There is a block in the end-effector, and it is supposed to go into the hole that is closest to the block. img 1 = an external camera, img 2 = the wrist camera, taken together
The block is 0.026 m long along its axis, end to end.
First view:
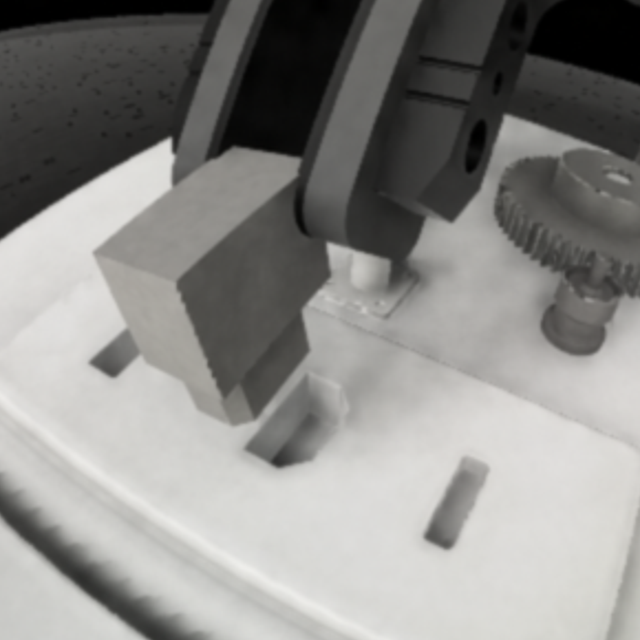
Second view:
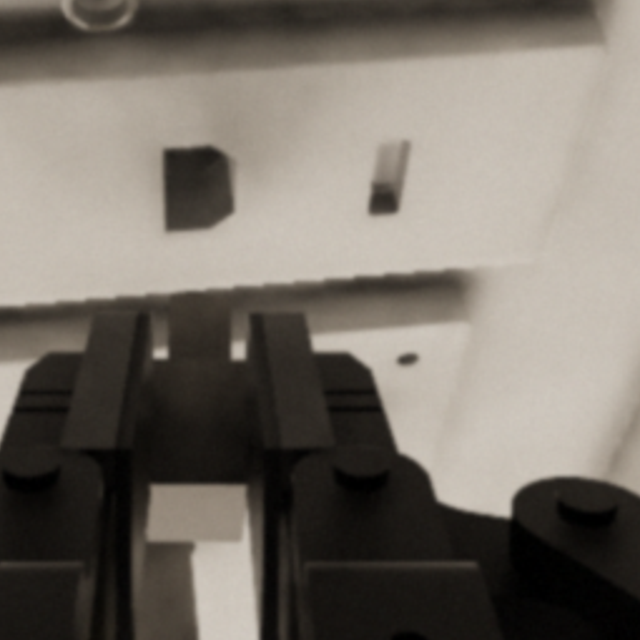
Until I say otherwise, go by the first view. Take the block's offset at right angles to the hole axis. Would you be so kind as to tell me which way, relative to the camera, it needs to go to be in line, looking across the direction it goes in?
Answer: Away from the camera
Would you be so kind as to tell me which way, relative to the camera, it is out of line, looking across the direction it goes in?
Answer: Toward the camera
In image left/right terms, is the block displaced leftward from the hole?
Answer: Yes
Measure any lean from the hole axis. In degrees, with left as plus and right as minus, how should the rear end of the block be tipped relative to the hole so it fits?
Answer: -9°
